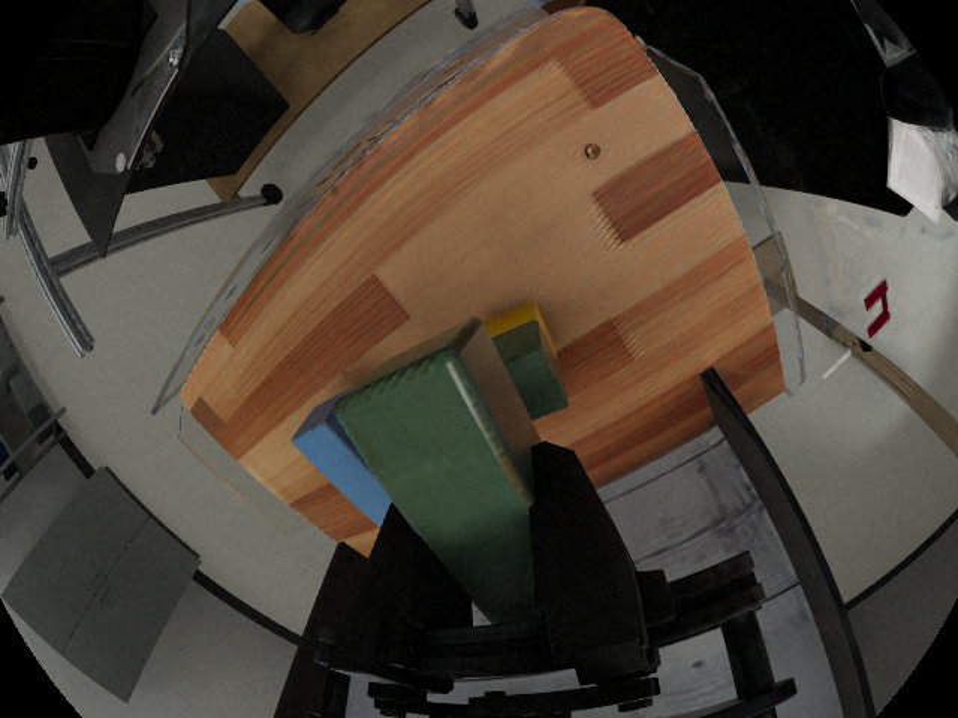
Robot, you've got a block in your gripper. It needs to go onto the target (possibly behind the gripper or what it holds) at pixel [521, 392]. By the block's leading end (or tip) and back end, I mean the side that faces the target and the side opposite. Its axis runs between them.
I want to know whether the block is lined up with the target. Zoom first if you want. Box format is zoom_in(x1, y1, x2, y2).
zoom_in(320, 260, 670, 610)
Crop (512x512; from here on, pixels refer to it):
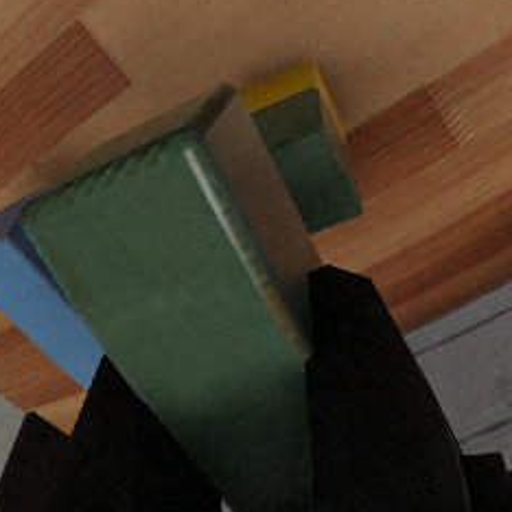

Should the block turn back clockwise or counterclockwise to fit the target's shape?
counterclockwise
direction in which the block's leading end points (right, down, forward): [0.17, -0.30, 0.94]

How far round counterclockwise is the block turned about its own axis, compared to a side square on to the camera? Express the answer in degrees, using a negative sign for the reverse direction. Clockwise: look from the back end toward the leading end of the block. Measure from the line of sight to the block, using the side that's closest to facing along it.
34.7
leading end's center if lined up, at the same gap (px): (295, 314)

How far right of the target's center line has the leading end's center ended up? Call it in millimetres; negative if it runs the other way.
-6

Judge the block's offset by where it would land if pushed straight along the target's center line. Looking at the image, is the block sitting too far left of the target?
Yes
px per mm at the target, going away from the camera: 3.2

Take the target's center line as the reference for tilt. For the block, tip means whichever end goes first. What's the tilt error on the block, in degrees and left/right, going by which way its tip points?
4.5° right

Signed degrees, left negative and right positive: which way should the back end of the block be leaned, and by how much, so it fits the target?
+4.5°
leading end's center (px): (267, 312)
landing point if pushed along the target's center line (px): (272, 192)
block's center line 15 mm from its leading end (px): (257, 361)
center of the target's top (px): (293, 193)
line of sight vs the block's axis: 35.9 degrees
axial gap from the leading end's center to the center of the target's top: 43 mm

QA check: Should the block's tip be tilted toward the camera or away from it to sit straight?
The tip should be tilted 10.7° toward the camera.

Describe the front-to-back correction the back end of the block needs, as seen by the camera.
Leaning away from the camera
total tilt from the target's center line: 11.6 degrees
